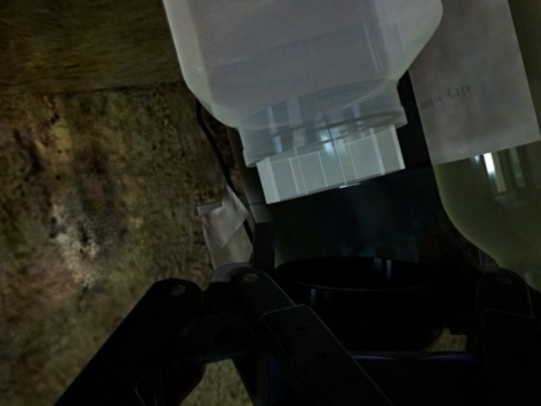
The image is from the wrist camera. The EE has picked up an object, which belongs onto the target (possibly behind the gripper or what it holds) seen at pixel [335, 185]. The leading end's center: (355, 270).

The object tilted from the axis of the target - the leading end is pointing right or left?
Right
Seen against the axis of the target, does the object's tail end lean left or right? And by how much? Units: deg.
Left, 14.4°
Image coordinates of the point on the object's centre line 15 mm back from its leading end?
(355, 314)
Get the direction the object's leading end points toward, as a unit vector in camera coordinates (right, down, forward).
[-0.01, -1.00, -0.06]
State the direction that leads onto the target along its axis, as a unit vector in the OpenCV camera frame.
[-0.25, -0.97, -0.02]
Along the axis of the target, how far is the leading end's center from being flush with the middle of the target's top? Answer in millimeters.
28.7 mm
